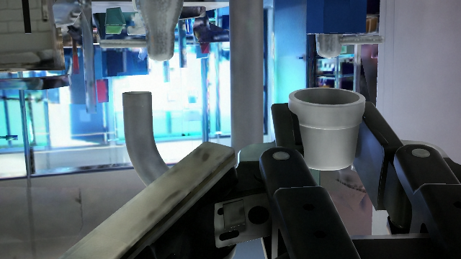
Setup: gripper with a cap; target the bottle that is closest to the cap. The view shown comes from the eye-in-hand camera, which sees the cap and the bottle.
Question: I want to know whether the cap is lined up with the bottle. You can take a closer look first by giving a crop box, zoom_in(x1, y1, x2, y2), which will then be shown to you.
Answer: zoom_in(240, 10, 430, 200)
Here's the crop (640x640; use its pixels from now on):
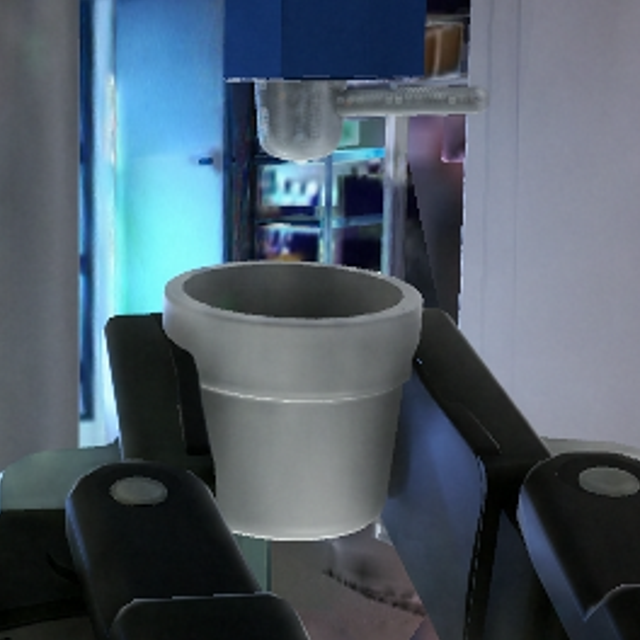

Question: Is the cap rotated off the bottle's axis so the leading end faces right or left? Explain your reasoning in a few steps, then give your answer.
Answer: Leading end at [291, 289]
20 mm back along its center line: [280, 476]
If it were straight, that would be at [287, 485]
The difference has a component of 7.9 px left
At about 9.92 px/mm, that's 7.9 / 9.92 = 0.8 mm
Its tail end leans asin(0.8 / 20) = 2° that way, so its leading end points right
=> right

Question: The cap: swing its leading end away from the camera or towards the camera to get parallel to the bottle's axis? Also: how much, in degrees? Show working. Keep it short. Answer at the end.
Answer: If it were straight, the cap would be seen about 96° from end-on
It's seen about 104° from end-on
Its tail end leans 104 - 96 = 8° away from the camera, so its leading end points towards the camera
=> away, 8 deg
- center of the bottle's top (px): [321, 80]
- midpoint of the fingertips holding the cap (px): [268, 388]
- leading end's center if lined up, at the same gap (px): [317, 287]
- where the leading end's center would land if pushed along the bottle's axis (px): [295, 80]
